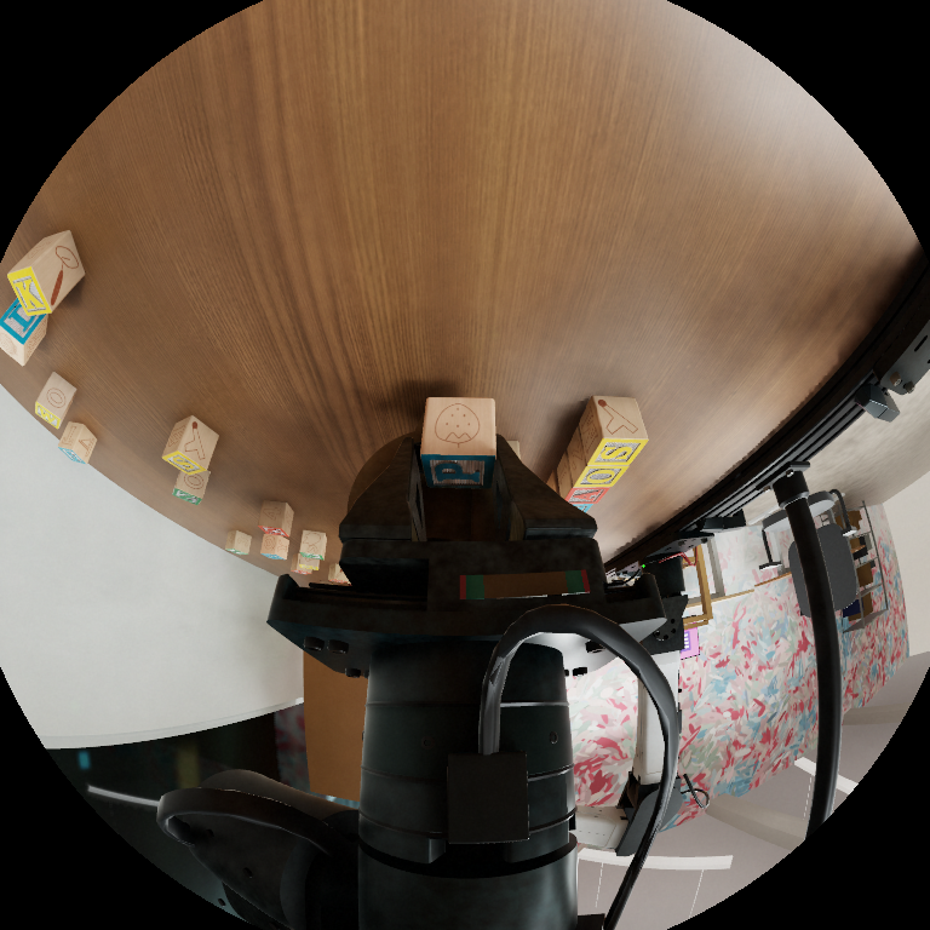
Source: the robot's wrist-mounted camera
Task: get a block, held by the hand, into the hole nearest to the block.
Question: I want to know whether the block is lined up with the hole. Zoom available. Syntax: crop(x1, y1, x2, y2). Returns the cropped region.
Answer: crop(320, 390, 530, 600)
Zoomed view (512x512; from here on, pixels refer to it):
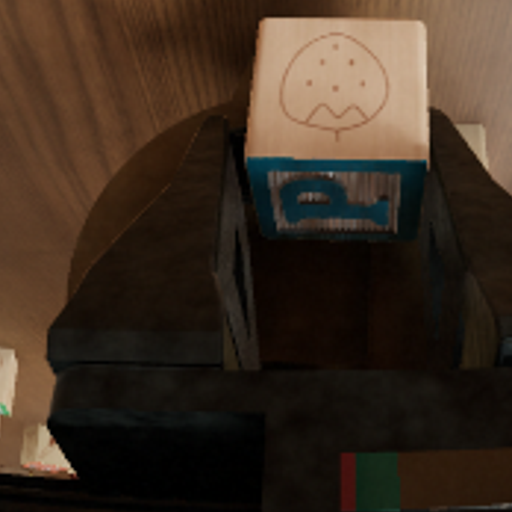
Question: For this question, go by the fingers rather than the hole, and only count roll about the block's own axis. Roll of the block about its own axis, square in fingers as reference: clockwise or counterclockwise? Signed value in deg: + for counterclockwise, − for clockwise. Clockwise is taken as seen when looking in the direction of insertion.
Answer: -2
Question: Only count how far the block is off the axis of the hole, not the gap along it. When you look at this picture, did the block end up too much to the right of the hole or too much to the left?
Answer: right
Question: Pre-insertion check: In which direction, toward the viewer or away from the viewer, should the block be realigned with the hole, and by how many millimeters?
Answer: Toward the viewer, 18 mm
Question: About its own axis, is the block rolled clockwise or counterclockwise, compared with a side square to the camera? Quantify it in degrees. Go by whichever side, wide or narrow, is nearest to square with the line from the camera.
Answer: 3° clockwise
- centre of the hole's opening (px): [283, 279]
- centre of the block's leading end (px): [341, 173]
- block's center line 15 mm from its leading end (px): [340, 131]
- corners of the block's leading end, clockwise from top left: [272, 110], [416, 112], [418, 243], [261, 240]
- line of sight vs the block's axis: 31°
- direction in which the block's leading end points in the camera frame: [0.01, 0.50, 0.87]
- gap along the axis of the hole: 7 mm
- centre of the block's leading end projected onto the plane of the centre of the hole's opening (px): [342, 191]
